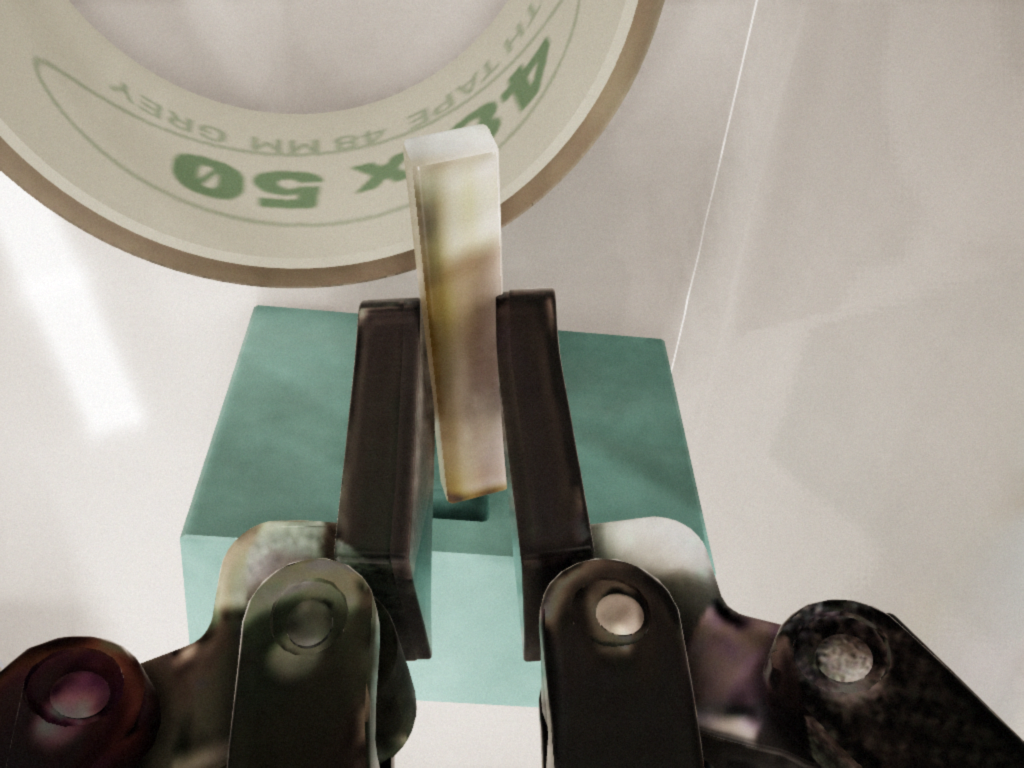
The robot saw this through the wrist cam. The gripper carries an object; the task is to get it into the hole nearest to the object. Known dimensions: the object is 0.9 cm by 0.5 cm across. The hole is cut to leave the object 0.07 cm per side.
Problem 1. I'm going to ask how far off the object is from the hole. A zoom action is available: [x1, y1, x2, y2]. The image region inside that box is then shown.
[370, 220, 700, 550]
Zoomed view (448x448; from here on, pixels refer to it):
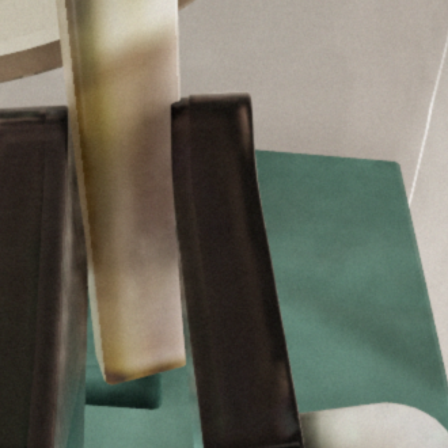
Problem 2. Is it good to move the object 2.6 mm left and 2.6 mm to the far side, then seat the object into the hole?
Not yet. Swing the object's tail end 6° right and 14° to the far side, pivoting on its leading end. Twist it 17° clockwise, as seen from its tail end. Then make that move, and slide it straight in.
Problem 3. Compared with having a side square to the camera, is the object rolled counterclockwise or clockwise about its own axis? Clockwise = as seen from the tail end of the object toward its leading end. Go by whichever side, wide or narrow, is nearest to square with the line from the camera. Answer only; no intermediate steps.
counterclockwise
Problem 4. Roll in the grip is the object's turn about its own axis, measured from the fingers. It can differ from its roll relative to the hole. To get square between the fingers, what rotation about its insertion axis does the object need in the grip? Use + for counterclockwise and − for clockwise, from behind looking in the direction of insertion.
-15°
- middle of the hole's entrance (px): (114, 386)
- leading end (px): (142, 358)
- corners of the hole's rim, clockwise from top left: (67, 363), (162, 370), (162, 410), (64, 403)
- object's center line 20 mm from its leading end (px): (133, 235)
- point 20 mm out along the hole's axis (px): (129, 237)
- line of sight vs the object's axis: 35°
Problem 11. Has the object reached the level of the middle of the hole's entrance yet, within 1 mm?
no
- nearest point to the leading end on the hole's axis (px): (119, 339)
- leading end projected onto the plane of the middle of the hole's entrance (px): (136, 406)
